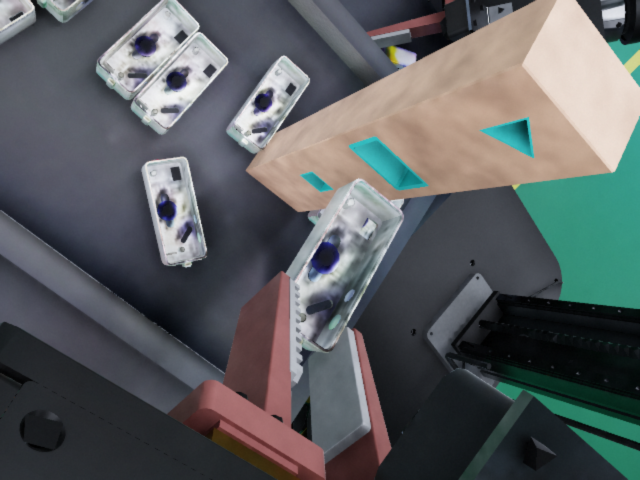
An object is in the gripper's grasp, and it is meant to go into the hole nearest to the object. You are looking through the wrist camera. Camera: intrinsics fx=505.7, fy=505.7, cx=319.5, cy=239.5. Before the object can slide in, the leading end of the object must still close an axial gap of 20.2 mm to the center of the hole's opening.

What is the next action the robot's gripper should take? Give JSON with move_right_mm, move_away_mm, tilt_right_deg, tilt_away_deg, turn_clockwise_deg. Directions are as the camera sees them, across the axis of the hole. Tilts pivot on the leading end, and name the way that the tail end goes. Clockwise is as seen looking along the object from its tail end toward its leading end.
{"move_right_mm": -1.8, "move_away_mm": 14.1, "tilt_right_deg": 0, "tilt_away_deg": 5, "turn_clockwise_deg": 7}

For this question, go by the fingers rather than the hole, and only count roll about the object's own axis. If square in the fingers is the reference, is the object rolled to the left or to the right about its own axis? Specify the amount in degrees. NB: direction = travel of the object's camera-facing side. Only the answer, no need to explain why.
7 deg left
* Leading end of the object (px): [374, 197]
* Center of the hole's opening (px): [387, 165]
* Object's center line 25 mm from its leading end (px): [341, 253]
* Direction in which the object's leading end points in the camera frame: [0.49, -0.80, 0.34]
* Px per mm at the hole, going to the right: 2.5
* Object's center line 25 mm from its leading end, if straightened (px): [339, 255]
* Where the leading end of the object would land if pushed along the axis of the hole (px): [400, 153]
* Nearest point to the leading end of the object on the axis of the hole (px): [362, 206]
